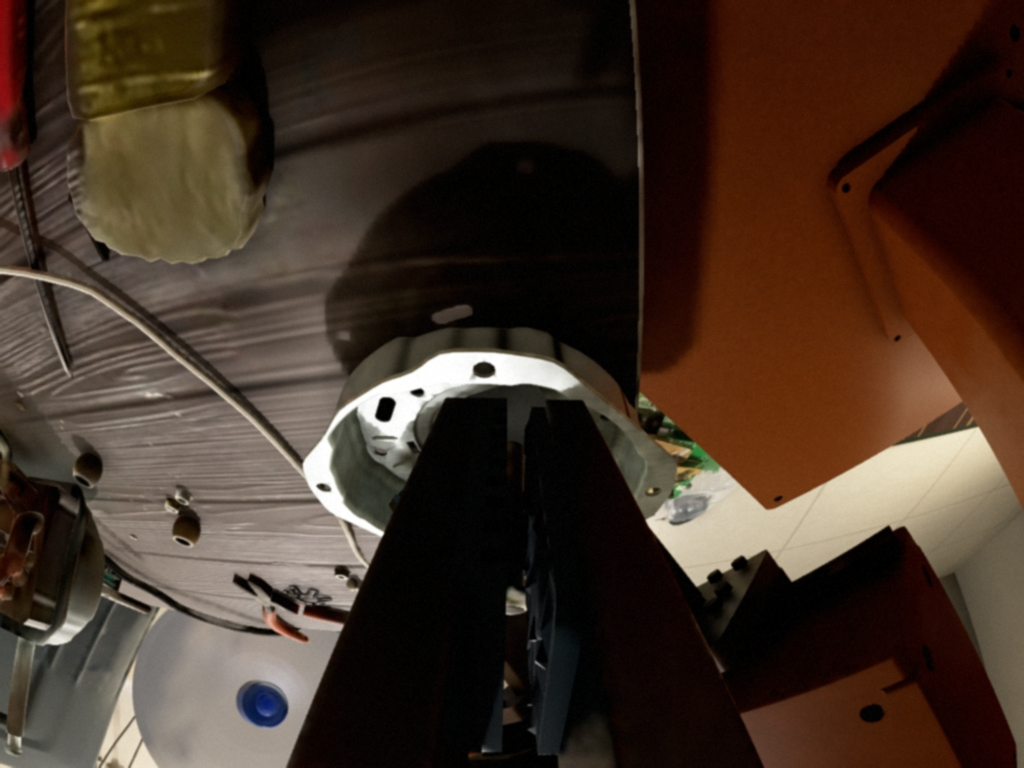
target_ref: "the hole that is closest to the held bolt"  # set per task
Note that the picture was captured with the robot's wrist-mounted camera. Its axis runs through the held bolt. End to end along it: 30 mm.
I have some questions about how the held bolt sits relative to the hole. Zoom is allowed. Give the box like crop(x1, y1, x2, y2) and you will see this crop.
crop(390, 300, 680, 590)
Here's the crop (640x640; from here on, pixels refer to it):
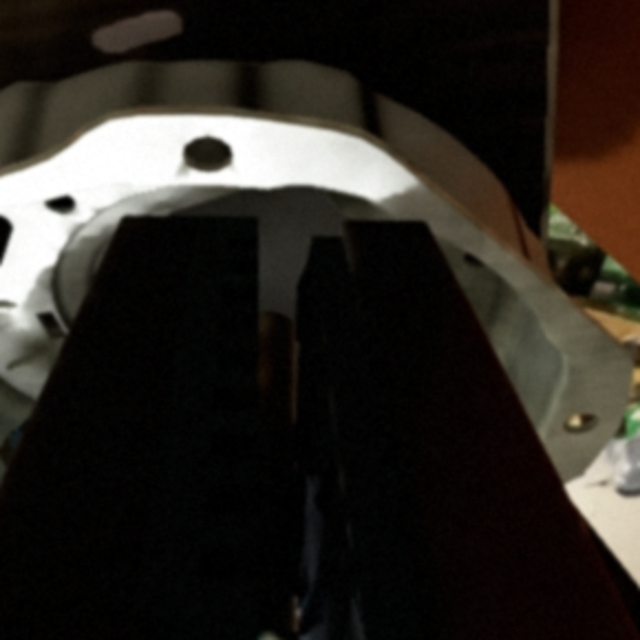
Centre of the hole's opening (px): (208, 154)
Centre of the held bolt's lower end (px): (268, 321)
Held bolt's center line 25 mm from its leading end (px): (266, 613)
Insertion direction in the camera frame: [-0.01, -0.72, 0.70]
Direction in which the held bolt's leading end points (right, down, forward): [0.01, -0.72, 0.69]
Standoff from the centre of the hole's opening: 17.4 mm
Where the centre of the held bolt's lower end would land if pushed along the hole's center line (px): (267, 168)
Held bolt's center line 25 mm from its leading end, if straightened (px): (271, 613)
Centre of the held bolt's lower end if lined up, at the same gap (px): (201, 307)

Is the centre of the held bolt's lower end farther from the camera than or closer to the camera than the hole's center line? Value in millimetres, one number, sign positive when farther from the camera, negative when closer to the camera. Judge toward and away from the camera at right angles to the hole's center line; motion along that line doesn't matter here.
+1.7

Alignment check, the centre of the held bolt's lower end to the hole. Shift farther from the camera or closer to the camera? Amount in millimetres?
Closer, 1.7 mm

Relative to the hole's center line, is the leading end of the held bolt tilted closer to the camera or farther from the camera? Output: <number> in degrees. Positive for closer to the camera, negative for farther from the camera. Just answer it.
0

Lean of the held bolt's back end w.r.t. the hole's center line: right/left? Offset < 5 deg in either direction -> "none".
none

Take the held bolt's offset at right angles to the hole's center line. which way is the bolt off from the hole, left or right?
right

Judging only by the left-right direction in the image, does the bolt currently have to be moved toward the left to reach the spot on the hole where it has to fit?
Yes
